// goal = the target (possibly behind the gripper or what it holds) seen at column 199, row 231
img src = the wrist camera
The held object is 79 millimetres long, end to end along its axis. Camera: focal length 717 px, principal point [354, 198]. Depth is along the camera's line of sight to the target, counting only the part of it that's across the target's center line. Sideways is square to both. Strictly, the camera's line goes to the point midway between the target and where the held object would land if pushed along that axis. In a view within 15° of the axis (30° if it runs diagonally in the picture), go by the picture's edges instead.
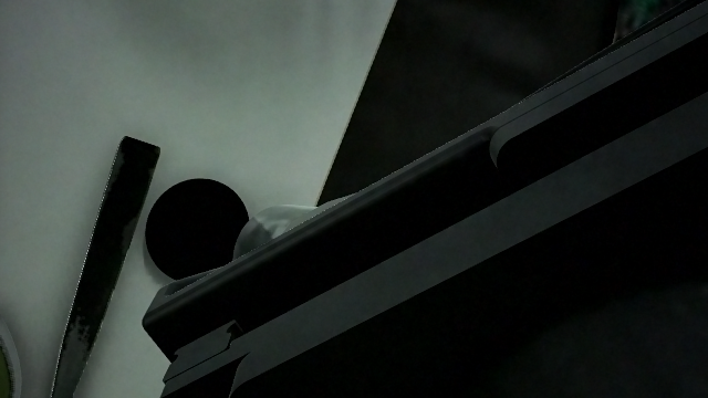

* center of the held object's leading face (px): [284, 258]
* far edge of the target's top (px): [244, 252]
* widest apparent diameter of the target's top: 108 px
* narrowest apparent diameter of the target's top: 100 px
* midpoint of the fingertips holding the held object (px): [347, 266]
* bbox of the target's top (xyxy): [146, 178, 250, 283]
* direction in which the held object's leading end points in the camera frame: [-0.48, -0.03, 0.88]
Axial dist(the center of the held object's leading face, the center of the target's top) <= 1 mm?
no
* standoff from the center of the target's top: 20.5 mm
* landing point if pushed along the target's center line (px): [258, 246]
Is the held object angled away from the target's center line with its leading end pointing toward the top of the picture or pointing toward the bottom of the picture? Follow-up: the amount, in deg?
4 degrees down
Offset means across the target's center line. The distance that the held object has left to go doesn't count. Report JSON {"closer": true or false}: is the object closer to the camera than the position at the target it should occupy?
{"closer": false}
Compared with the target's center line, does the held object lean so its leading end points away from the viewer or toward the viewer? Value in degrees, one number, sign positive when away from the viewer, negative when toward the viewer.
3
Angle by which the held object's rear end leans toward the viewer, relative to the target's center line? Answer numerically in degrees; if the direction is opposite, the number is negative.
3
